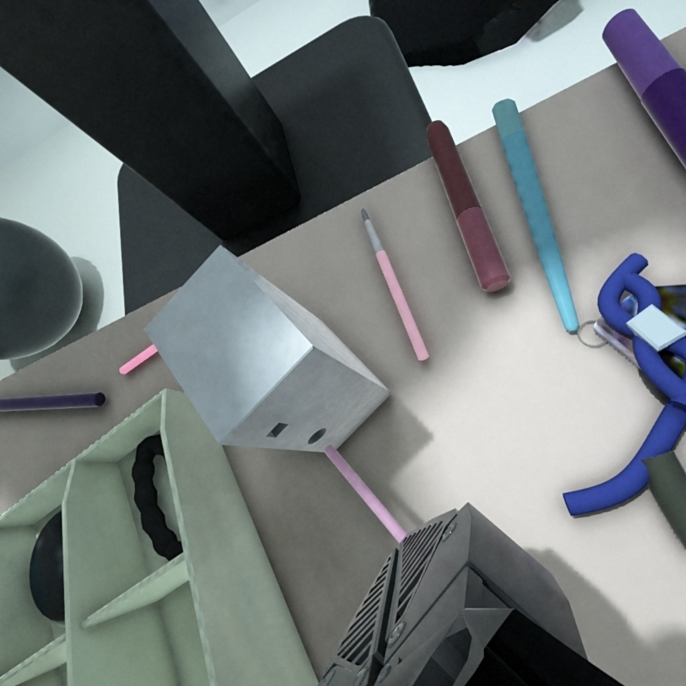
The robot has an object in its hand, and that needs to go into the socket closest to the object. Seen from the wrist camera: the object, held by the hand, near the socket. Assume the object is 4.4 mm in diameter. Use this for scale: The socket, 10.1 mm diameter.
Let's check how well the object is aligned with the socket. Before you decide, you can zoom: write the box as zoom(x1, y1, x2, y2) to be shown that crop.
zoom(260, 390, 380, 510)
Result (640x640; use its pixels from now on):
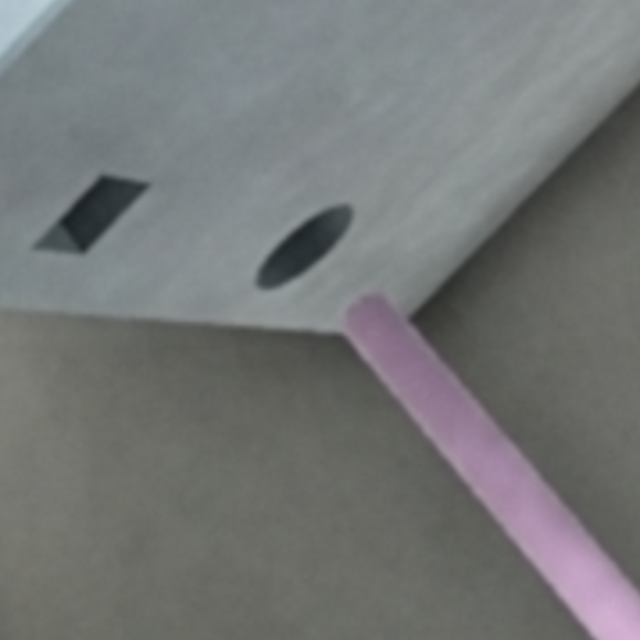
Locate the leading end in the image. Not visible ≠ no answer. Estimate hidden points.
(360, 308)
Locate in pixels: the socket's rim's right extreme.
(352, 207)
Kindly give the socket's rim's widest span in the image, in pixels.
124
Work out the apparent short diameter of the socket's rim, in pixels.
41
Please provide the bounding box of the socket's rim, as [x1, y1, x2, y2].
[255, 203, 353, 290]
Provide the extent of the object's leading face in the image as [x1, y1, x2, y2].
[337, 287, 381, 328]
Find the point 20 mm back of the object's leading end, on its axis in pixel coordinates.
(510, 488)
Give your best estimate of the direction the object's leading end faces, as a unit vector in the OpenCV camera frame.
[-0.60, -0.54, 0.59]
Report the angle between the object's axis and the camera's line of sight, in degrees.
62
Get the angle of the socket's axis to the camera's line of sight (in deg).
71
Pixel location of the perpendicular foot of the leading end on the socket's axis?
(354, 309)
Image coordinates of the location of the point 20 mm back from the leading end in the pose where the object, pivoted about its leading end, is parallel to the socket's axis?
(516, 502)
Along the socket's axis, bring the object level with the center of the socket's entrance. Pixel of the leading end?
(310, 246)
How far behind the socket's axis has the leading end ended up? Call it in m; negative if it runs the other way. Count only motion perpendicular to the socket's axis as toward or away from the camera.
0.001
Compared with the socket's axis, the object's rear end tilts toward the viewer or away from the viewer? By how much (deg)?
10° toward
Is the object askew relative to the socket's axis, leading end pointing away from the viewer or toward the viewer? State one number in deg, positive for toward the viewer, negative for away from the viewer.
-10
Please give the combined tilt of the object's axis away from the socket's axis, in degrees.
10
